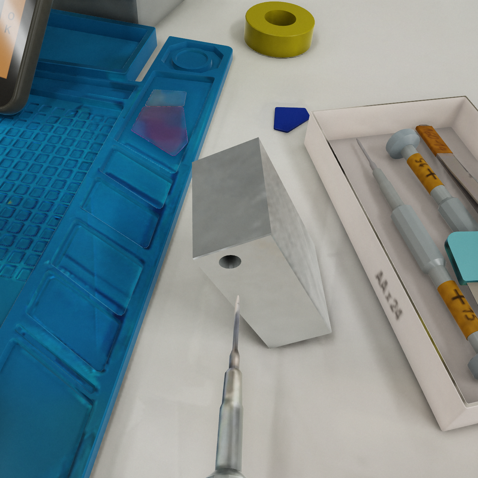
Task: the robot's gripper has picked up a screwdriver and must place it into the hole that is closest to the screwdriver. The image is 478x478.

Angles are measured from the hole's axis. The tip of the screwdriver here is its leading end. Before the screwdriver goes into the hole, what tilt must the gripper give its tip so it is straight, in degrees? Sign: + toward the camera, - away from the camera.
+2°
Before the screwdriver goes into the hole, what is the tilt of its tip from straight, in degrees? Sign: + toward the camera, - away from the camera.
-2°
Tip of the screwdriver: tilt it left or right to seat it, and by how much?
Left by 6°
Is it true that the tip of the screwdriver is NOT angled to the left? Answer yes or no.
yes
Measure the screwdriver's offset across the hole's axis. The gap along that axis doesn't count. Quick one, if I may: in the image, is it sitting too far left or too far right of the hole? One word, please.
right
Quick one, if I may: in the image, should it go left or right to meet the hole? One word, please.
left
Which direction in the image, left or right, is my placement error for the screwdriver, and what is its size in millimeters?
Right, 1.8 mm
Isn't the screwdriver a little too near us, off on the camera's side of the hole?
No
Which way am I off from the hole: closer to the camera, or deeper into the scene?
Deeper into the scene.
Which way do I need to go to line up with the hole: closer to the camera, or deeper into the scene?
Closer to the camera.
